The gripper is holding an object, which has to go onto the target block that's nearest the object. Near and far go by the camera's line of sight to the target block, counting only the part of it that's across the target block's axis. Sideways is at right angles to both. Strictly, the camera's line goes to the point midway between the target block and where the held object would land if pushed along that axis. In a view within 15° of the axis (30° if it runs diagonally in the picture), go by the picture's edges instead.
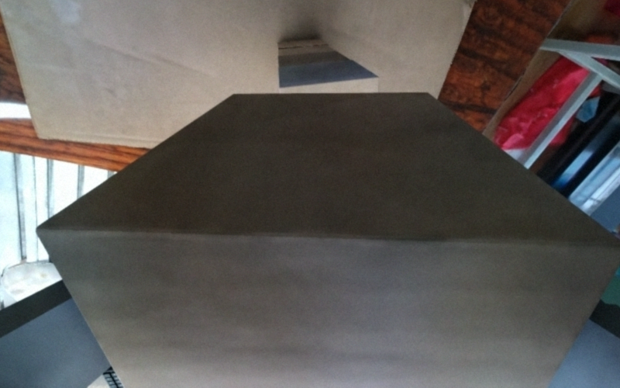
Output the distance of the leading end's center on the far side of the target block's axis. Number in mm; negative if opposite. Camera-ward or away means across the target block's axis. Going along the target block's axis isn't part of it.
-19
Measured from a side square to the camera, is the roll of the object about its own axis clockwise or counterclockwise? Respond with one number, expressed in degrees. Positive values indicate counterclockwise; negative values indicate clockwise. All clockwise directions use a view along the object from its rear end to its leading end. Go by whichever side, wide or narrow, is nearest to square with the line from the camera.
2.5
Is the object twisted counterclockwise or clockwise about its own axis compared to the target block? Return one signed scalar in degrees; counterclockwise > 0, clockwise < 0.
-3.0
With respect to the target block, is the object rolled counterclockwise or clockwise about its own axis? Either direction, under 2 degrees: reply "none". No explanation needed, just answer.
Clockwise
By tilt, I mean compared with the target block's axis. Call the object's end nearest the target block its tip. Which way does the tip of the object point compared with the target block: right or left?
Right
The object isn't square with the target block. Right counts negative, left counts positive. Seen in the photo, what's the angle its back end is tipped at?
10.2°
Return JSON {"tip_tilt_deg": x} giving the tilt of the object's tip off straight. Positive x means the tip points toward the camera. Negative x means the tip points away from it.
{"tip_tilt_deg": -6.6}
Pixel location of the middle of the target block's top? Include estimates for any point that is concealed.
(332, 130)
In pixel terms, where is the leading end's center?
(328, 178)
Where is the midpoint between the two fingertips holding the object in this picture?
(324, 245)
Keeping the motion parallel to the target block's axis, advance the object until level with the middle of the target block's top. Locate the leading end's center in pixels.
(306, 110)
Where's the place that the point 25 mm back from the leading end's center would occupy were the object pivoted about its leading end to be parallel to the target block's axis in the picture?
(345, 232)
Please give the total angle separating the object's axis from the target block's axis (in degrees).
12.1
